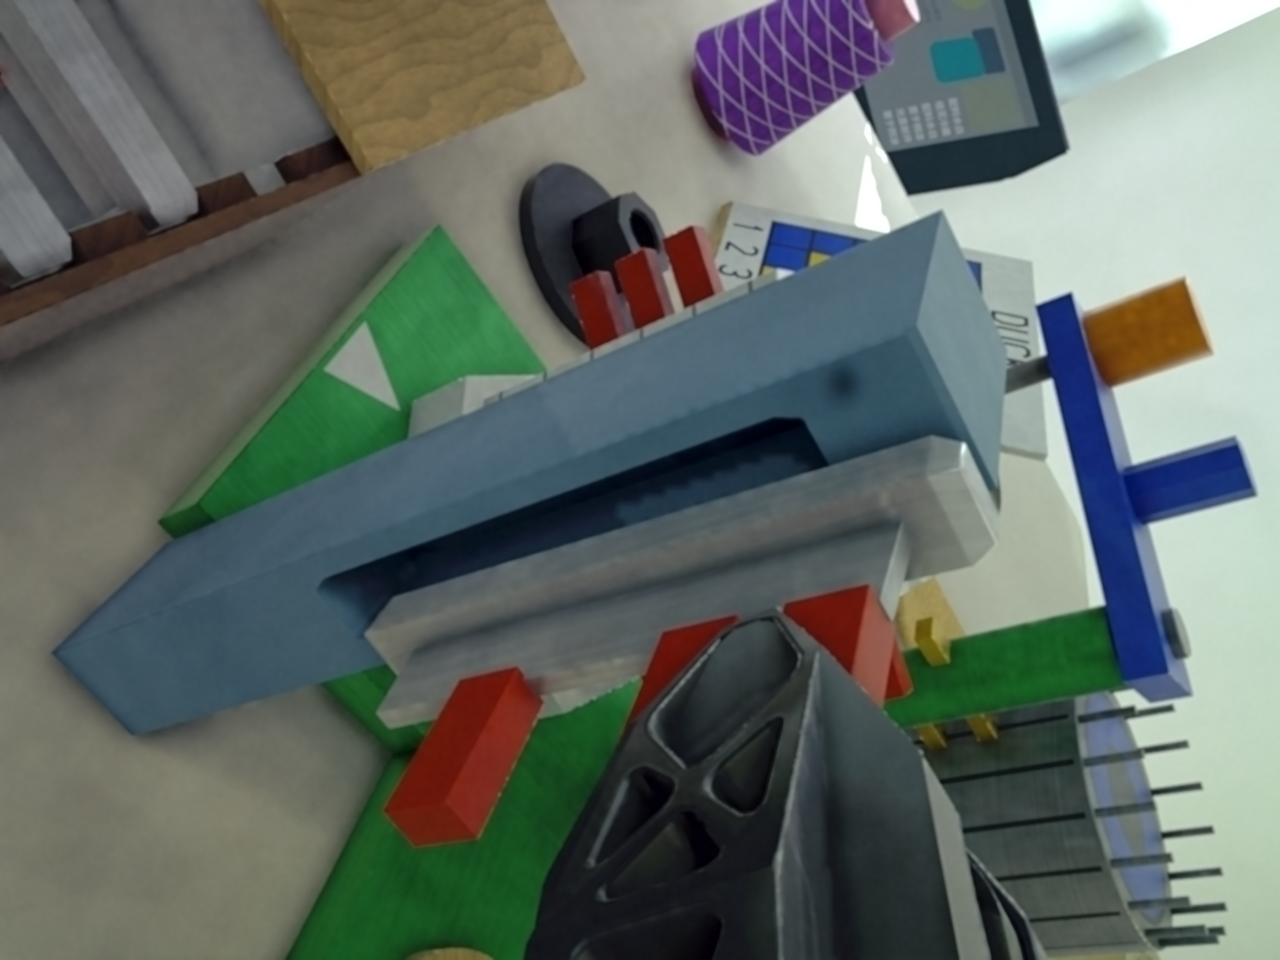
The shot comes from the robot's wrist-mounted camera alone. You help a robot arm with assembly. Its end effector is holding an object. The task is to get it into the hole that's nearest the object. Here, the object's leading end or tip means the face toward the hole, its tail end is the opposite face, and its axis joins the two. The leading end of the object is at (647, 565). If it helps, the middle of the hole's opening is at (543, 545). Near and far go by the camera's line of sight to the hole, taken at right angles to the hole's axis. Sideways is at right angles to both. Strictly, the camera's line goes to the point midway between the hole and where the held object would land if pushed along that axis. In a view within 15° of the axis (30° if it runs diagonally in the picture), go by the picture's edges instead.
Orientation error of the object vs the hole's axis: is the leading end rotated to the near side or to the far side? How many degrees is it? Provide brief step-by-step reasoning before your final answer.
If it were straight, the object would be seen about 43° from end-on
It's seen about 44° from end-on
Its tail end leans 44 - 43 = 1° to the far side, so its leading end points to the near side
Answer: near side, 1°
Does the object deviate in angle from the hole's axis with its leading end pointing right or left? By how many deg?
left, 1°
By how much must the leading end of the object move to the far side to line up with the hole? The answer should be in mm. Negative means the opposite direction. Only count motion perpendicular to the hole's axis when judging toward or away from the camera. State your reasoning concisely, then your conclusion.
Leading end at (647, 565), hole at (543, 545)
Gap along the axis ≈ 7.9 mm
Pushed straight in, it lands at (666, 526)
Its miss has a component of 75.6 px to the near side
Scale that way ≈ 5.72 px/mm
Offset = 75.6 / 5.72 = 13.2 mm
Answer: 13.2
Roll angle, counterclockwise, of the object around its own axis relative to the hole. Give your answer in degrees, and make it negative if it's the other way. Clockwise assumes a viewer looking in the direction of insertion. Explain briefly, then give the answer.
Across its leading end, its midline runs from (622, 526) to (672, 601)
Matched to the hole, that would run from (622, 527) to (672, 601)
So it's rolled about 1° clockwise
Answer: -1
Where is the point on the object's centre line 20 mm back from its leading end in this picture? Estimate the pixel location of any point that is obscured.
(593, 684)
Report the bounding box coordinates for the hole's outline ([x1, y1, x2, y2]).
[309, 408, 846, 644]
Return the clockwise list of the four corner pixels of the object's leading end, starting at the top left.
(379, 600), (961, 425), (1005, 518), (429, 662)
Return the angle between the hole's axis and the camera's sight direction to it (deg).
45°
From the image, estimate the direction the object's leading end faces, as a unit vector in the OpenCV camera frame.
[0.29, -0.57, 0.77]
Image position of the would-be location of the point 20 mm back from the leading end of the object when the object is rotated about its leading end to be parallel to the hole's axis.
(592, 682)
